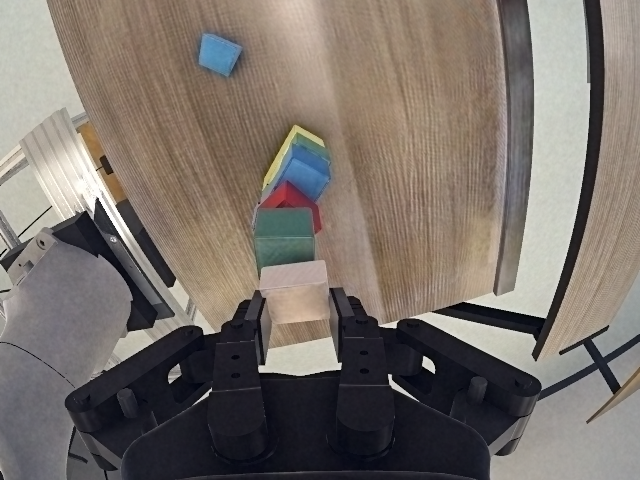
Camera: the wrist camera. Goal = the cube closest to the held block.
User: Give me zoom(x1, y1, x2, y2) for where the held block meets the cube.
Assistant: zoom(230, 200, 360, 330)
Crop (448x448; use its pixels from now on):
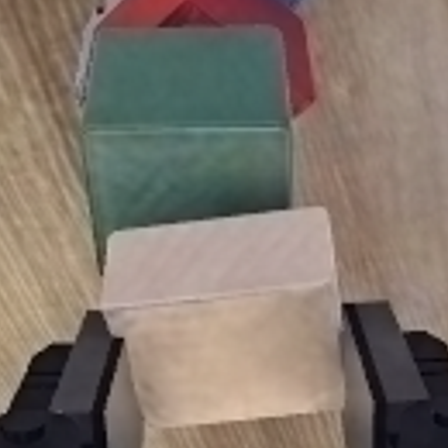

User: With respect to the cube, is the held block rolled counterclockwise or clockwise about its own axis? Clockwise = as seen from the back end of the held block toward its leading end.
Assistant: Counterclockwise

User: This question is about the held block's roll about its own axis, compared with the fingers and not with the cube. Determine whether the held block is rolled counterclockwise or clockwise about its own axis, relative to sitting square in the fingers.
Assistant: Counterclockwise

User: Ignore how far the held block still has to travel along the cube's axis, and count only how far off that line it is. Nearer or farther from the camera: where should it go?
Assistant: nearer

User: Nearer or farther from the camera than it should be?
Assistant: farther

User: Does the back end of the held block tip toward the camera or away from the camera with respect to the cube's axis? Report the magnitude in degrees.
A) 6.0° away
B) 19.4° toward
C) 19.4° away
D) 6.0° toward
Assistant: A

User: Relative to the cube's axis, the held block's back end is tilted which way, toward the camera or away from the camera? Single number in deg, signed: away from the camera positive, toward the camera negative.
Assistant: 6.0

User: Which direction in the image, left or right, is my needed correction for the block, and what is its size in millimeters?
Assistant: Left, 6.0 mm

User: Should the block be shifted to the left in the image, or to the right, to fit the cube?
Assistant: It should be shifted to the left.

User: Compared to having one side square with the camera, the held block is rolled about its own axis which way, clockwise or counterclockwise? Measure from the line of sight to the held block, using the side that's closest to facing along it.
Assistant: Counterclockwise

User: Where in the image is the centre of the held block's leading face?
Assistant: [232, 283]

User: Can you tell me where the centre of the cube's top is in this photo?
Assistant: [190, 209]

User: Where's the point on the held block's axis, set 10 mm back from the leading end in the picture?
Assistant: [233, 337]

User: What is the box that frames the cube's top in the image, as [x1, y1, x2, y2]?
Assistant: [76, 123, 294, 286]

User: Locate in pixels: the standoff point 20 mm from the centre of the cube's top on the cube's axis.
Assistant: [189, 303]

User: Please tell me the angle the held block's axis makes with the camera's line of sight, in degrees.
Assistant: 48.6

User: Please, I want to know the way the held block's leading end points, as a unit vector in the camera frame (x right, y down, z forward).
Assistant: [-0.06, -0.66, 0.75]

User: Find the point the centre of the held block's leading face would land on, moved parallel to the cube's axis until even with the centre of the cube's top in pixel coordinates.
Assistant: [231, 250]

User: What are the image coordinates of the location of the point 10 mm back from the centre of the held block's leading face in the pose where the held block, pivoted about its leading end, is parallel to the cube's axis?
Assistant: [233, 332]
